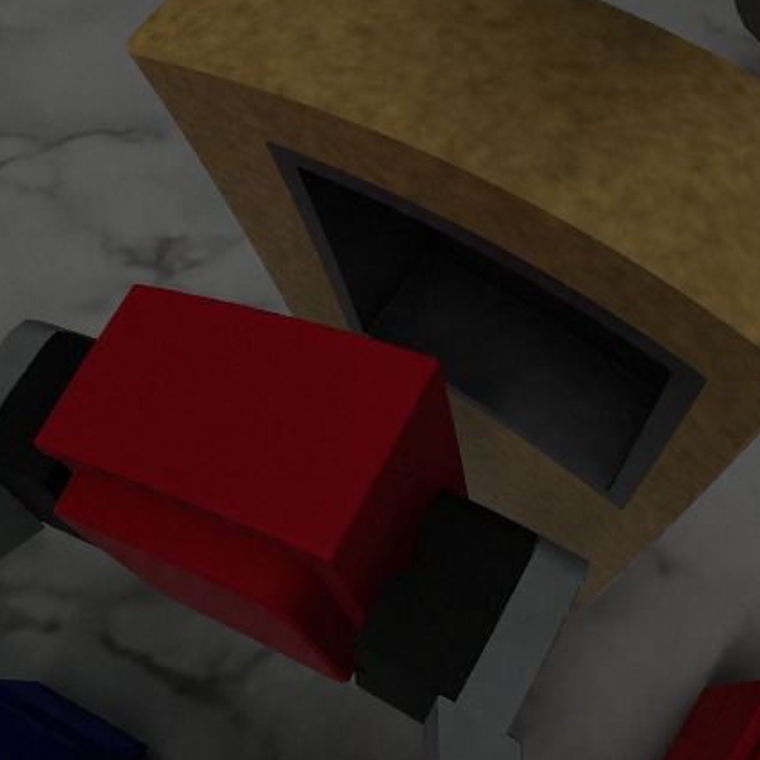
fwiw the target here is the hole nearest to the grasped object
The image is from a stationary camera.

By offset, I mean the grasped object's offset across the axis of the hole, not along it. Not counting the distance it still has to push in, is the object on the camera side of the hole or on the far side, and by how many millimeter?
On the far side, 8.1 mm.
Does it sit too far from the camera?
Yes.
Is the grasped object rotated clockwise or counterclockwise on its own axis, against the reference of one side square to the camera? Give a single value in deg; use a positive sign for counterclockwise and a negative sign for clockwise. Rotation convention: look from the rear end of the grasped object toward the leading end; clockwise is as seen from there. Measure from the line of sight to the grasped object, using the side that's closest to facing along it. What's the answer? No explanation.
29
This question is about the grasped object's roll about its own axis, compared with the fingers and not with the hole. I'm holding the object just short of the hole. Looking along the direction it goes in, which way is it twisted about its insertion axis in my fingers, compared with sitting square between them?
Counterclockwise
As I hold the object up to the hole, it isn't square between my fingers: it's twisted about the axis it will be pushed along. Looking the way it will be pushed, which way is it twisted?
Counterclockwise
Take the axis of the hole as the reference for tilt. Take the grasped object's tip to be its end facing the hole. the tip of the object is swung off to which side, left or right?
left
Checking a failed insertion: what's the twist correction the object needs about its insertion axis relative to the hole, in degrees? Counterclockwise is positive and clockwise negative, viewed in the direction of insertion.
-9°
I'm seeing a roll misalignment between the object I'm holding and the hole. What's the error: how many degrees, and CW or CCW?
9° CCW
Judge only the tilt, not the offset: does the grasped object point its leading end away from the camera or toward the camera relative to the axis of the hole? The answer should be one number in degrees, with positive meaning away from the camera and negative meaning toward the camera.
12
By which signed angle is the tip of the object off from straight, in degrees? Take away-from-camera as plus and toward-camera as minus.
+12°
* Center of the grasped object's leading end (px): [319, 403]
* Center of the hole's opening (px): [481, 342]
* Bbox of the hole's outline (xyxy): [295, 165, 672, 492]
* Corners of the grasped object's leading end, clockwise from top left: [133, 281], [441, 357], [474, 521], [245, 433]
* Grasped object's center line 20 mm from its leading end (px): [226, 568]
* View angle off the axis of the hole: 69 degrees
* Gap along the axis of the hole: 13.1 mm
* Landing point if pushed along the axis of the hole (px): [390, 308]
